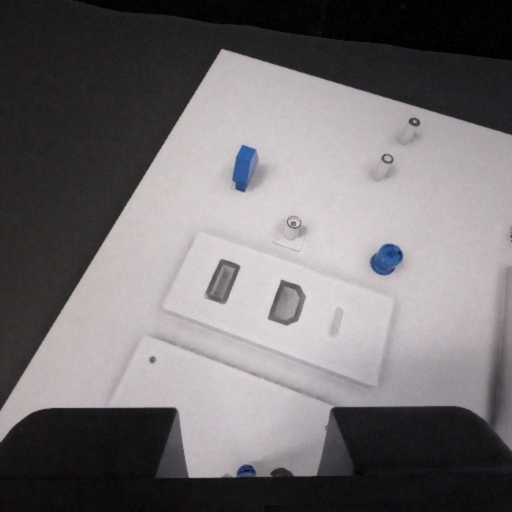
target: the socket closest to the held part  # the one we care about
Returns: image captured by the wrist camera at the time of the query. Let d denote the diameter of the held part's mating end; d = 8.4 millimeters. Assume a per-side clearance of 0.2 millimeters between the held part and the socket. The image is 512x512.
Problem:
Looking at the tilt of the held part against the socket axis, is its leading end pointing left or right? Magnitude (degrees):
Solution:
Can't tell exactly from this view: somewhere between 37° left and 7° right. I'd look again from closer, or from another side.
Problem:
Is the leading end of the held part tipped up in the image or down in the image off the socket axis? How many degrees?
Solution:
Unclear from this view: somewhere between 25° up and 13° down. I'd look again from closer, or from another side.
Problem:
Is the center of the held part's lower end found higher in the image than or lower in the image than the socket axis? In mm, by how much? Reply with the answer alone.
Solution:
higher, 4.3 mm
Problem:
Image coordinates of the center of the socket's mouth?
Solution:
[281, 484]
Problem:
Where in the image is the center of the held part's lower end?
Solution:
[246, 474]
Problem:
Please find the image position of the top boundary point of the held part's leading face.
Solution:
[246, 463]
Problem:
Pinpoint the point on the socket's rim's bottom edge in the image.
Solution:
[282, 496]
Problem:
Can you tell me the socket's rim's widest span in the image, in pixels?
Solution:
23 px
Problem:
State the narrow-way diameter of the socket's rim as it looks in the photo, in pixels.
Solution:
20 px
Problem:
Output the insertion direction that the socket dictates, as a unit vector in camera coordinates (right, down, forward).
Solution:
[-0.06, 0.42, 0.90]
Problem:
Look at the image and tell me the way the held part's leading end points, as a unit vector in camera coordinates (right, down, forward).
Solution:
[-0.03, 0.25, 0.97]
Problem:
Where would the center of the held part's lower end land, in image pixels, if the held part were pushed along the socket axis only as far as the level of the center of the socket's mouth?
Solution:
[245, 473]
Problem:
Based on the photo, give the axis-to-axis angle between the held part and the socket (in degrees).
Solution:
11°
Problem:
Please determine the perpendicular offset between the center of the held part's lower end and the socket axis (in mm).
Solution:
16.4 mm
